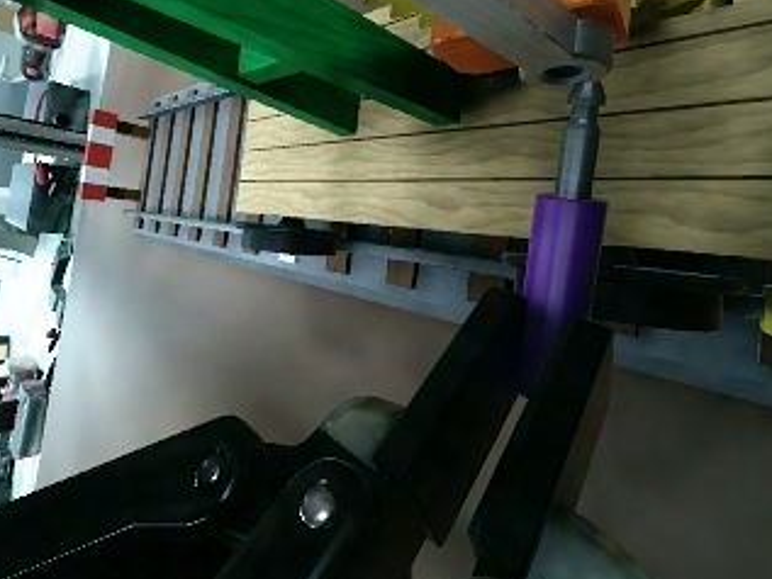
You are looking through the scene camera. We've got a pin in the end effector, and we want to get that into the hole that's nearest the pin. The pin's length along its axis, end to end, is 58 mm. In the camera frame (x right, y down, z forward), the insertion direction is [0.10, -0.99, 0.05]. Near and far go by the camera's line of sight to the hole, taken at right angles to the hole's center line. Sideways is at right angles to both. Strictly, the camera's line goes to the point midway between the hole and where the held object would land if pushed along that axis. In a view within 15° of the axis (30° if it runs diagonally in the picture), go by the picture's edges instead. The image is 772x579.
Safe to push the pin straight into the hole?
Not yet. Tilt the pin's back end 4 degrees right and 12 degrees toward the camera, pivoting on its leading end. Shift the pin 4.0 mm left and 0.9 mm away from the camera. Then push it straight in.
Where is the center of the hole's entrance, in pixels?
(563, 75)
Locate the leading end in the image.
(588, 83)
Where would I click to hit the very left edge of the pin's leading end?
(571, 83)
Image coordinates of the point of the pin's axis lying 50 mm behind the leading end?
(548, 353)
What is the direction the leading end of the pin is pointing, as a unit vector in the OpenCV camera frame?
[0.06, -0.98, -0.16]
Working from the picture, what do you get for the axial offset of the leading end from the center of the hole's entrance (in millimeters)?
2.1 mm
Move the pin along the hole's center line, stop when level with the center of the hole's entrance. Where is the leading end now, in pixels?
(589, 71)
